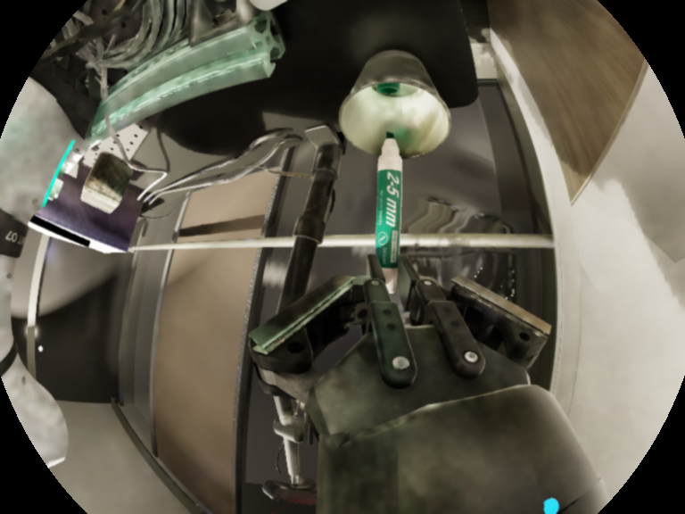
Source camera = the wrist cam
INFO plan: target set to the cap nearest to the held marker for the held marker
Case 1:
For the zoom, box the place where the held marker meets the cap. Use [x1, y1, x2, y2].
[320, 70, 430, 180]
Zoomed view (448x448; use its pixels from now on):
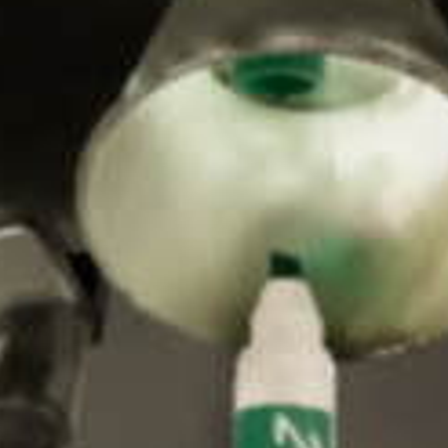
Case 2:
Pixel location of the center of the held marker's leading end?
(282, 252)
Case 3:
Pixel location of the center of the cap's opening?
(279, 85)
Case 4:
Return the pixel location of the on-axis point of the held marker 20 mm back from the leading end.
(282, 356)
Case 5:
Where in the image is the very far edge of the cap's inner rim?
(279, 96)
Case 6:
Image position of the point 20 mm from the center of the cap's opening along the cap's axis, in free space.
(282, 191)
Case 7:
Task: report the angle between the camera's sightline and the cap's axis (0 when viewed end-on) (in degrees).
70
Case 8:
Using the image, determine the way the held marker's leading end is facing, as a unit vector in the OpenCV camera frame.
[0.04, -0.99, -0.10]
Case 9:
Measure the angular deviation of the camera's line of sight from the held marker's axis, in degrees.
67
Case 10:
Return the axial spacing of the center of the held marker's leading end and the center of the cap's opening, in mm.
30
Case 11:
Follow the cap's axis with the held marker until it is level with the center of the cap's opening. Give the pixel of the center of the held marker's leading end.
(280, 97)
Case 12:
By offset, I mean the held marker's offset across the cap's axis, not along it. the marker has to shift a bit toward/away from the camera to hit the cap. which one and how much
toward, 7 mm
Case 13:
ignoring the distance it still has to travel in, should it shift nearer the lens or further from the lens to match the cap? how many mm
nearer the lens, 7 mm
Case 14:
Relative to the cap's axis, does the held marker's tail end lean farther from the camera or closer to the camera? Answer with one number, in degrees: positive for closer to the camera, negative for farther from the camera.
13
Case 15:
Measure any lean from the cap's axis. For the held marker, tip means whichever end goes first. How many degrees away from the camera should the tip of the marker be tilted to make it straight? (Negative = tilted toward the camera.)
-13°
